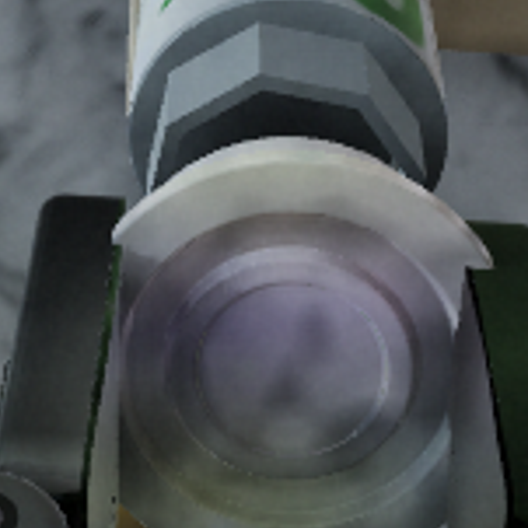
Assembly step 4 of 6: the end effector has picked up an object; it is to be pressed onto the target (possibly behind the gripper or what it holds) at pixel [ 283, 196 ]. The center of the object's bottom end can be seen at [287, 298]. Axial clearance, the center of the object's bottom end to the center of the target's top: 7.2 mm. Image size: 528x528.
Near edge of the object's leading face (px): [284, 133]
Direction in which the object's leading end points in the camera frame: [0.05, -0.25, 0.97]
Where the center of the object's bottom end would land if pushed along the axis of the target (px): [286, 249]

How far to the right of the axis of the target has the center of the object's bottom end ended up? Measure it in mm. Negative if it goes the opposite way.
0

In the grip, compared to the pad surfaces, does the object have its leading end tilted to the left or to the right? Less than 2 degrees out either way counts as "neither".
neither

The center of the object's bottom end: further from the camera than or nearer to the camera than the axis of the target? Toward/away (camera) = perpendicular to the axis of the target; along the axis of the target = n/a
Further

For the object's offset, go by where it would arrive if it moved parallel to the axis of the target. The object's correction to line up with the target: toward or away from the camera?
Toward

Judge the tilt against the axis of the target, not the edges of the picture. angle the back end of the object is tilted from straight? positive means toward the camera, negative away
+8.7°

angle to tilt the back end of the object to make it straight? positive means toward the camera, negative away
-8.7°
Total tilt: 8.7 degrees
